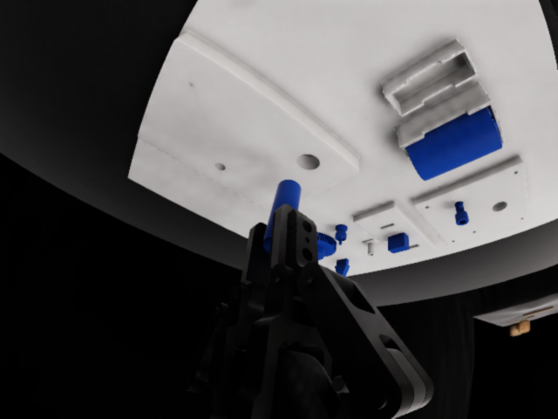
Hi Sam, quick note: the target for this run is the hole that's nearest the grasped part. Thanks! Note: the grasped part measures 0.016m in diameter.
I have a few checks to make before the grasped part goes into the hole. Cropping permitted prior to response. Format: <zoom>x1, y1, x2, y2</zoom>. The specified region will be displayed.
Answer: <zoom>230, 120, 330, 220</zoom>
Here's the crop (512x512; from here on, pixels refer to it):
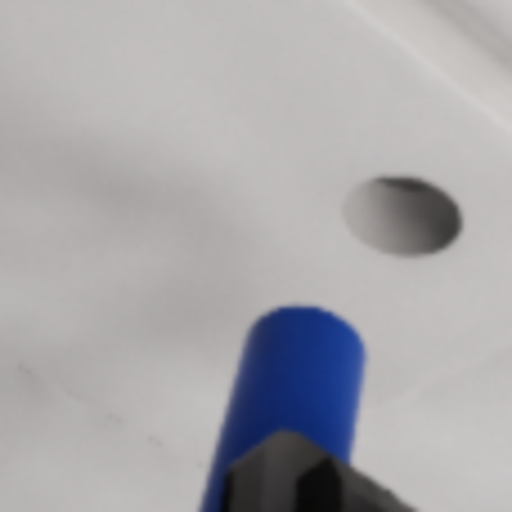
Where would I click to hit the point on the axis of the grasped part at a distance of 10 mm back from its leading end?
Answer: (294, 402)
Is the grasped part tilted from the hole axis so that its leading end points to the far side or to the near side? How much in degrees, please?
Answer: Far side, 15 degrees
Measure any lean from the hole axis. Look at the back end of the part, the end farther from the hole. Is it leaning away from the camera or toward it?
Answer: Toward it
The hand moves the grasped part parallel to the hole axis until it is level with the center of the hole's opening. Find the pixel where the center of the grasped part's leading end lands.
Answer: (332, 213)
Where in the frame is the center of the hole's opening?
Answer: (401, 218)
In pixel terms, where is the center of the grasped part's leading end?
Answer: (305, 352)
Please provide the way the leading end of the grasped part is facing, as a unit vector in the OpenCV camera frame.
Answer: [0.16, -0.69, 0.70]
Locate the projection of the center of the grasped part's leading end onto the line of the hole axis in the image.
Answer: (380, 358)
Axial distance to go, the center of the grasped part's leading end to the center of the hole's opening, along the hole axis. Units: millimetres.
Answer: 25 mm
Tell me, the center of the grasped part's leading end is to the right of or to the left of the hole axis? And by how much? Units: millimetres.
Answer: Left, 10 mm
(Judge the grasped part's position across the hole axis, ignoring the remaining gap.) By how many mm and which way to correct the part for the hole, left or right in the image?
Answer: 10 mm right
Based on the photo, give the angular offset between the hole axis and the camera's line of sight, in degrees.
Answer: 48 degrees
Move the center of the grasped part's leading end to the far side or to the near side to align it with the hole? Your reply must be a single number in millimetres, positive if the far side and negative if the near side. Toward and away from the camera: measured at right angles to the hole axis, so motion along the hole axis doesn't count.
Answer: -1
